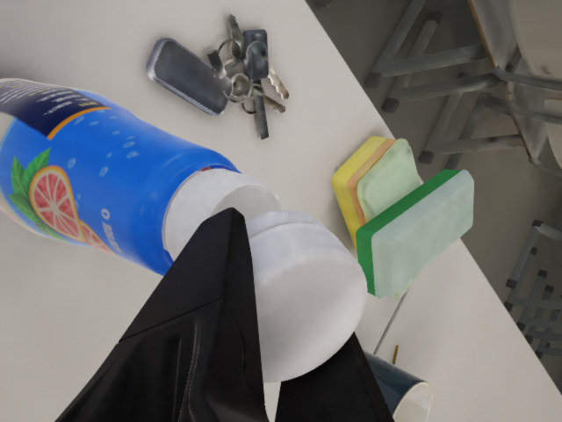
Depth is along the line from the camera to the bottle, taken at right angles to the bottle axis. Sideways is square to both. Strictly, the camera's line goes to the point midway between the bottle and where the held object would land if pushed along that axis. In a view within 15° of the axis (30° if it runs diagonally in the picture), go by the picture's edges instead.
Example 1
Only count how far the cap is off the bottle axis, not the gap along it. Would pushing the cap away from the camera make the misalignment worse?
No
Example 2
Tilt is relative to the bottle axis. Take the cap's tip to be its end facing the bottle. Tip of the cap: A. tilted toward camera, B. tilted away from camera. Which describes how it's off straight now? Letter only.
B
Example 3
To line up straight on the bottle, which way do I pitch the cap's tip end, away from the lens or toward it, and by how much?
Toward the lens, 7°
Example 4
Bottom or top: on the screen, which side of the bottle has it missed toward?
bottom
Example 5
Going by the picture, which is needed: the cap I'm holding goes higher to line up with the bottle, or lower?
higher
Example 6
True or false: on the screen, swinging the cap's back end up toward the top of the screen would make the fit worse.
False
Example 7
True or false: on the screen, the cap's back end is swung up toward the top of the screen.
False
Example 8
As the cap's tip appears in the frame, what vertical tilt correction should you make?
Tip tilted down
